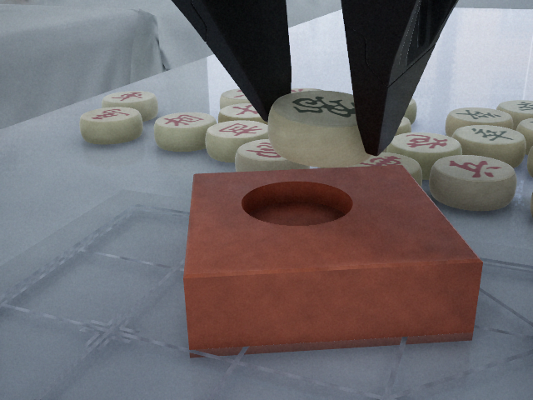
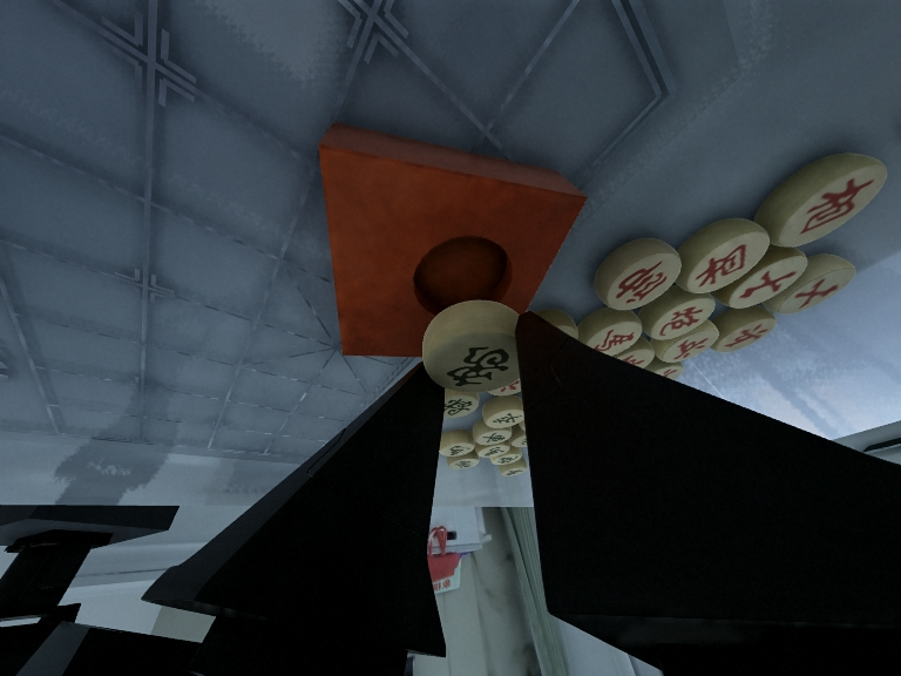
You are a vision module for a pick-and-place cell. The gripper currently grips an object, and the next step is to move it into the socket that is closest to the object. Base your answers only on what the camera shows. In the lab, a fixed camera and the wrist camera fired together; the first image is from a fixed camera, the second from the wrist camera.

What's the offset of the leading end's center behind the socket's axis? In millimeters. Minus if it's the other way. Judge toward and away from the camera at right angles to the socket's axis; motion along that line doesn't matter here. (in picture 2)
9
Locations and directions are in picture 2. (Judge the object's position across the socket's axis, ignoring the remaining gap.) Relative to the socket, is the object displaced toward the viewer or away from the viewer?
Away from the viewer
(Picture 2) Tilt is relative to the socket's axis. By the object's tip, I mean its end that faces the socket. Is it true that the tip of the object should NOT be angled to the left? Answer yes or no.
no
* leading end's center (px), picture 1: (322, 145)
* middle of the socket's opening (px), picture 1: (296, 201)
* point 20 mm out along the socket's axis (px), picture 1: (297, 144)
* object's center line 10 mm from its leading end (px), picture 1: (324, 116)
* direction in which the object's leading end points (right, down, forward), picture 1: [-0.03, 0.88, 0.48]
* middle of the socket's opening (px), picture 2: (463, 283)
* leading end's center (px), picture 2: (474, 335)
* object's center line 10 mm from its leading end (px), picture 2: (477, 358)
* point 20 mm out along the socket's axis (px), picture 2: (473, 320)
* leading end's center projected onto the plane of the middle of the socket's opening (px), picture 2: (466, 302)
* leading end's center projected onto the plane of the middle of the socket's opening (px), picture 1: (321, 196)
